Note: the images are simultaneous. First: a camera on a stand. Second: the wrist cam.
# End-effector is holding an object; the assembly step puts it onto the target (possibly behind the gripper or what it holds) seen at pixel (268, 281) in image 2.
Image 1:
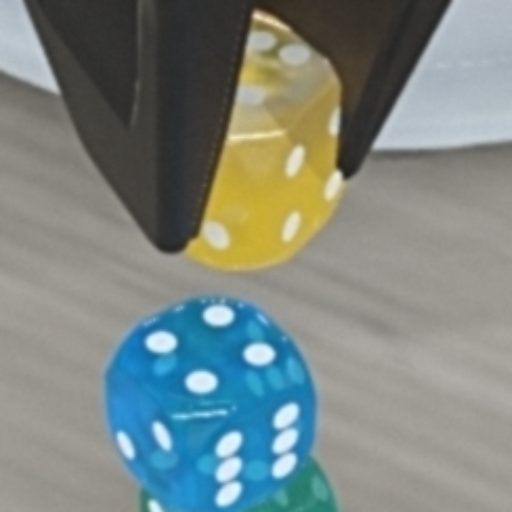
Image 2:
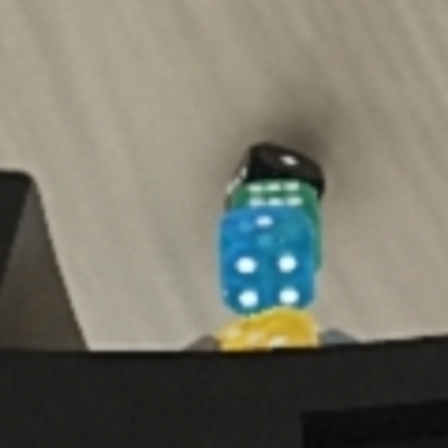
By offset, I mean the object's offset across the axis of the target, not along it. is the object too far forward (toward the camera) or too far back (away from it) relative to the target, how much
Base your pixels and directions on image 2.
too far back, 2.6 mm
